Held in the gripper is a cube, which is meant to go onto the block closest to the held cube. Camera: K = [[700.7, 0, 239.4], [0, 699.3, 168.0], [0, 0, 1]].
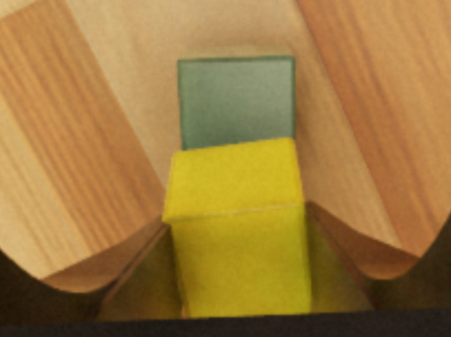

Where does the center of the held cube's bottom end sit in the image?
(241, 196)

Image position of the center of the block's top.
(239, 173)

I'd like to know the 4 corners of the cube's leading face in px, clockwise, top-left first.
(171, 150), (293, 134), (305, 239), (194, 252)

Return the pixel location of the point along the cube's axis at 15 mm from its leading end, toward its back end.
(241, 231)

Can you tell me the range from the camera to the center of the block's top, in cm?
18.4 cm

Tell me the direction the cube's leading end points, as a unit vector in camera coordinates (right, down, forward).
[-0.01, -0.49, 0.87]

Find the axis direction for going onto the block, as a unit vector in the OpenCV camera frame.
[-0.01, -0.27, 0.96]

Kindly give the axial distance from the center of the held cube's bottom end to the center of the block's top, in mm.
15

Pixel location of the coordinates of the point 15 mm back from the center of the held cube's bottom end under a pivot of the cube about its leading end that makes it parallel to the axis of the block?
(242, 217)

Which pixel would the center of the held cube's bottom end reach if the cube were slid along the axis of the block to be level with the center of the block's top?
(240, 179)

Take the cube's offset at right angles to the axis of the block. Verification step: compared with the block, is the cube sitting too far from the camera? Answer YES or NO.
YES

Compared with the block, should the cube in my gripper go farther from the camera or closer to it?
It should go closer to the camera.

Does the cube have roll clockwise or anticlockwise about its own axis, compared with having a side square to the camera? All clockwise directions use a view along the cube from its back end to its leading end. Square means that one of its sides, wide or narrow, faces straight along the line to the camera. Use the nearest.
anticlockwise

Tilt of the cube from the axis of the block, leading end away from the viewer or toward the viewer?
toward

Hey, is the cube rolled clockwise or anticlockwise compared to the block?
anticlockwise
